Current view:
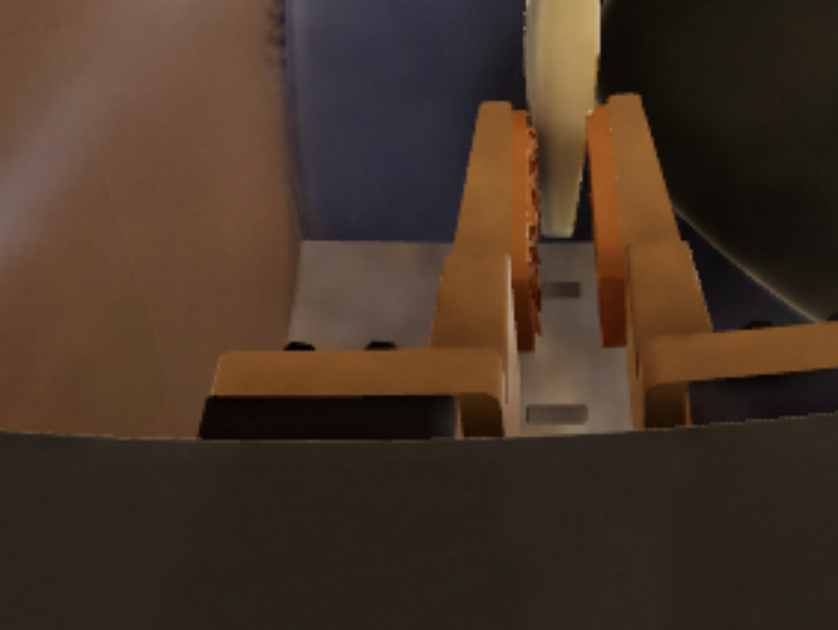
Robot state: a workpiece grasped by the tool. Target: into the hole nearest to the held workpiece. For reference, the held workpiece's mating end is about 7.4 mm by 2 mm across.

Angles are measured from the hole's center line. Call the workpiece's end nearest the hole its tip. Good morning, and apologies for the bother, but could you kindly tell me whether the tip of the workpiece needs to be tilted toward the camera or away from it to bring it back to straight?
Away
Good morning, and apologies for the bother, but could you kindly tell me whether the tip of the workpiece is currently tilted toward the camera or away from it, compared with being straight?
Toward
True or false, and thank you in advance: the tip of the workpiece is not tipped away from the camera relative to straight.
True
